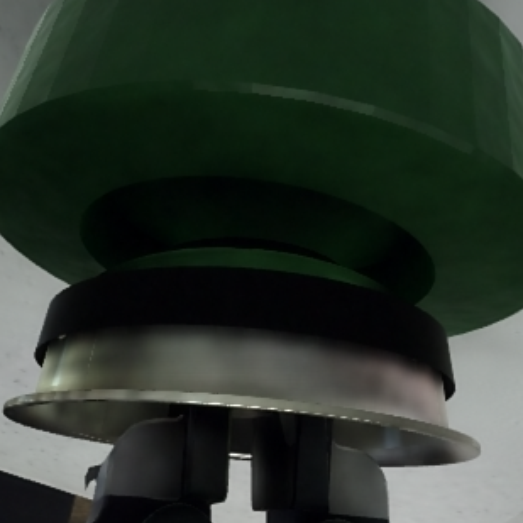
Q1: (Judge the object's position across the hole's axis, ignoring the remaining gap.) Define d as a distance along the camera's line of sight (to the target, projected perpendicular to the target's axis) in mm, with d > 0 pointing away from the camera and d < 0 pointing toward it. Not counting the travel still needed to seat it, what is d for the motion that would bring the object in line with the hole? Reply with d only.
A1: 6

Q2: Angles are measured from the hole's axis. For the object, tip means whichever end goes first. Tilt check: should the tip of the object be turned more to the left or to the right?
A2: right
